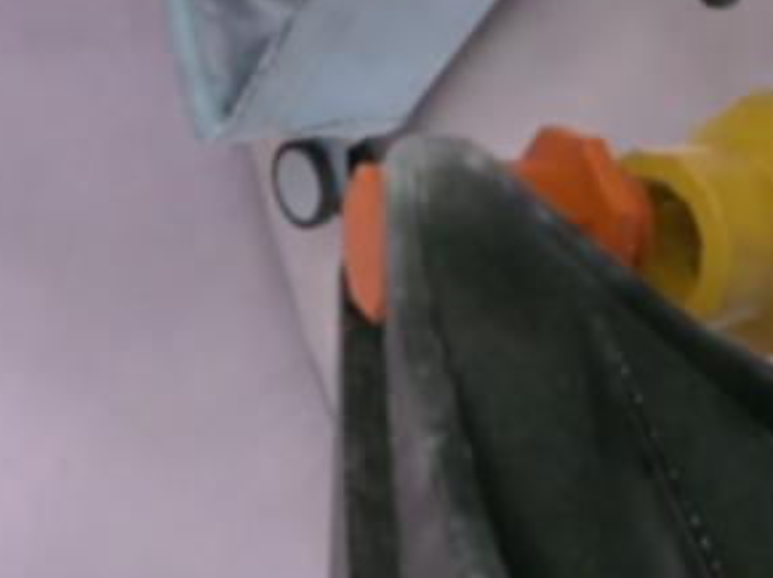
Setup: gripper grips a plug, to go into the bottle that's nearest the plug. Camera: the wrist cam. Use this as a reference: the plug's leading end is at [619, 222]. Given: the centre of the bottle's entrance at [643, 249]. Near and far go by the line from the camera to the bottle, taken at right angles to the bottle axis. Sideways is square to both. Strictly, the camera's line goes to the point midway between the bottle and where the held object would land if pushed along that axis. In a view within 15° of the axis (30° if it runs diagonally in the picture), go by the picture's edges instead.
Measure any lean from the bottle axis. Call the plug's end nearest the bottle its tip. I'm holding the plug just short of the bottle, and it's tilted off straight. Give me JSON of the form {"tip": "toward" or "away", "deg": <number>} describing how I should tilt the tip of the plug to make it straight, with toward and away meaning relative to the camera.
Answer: {"tip": "away", "deg": 14}

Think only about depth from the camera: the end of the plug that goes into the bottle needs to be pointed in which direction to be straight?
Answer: Away from the camera

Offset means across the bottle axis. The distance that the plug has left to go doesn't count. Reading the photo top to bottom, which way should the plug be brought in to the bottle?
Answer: Toward the bottom

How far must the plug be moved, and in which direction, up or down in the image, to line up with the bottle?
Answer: 5 mm down

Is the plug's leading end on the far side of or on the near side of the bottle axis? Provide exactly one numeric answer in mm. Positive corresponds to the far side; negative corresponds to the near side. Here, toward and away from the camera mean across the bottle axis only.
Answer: 0

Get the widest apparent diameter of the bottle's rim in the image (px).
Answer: 140 px

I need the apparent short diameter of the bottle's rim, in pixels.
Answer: 108 px

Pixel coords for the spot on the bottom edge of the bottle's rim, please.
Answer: [652, 319]

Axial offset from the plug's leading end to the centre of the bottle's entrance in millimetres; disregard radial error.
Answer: 5 mm

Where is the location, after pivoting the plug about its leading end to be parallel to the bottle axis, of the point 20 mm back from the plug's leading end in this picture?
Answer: [531, 232]
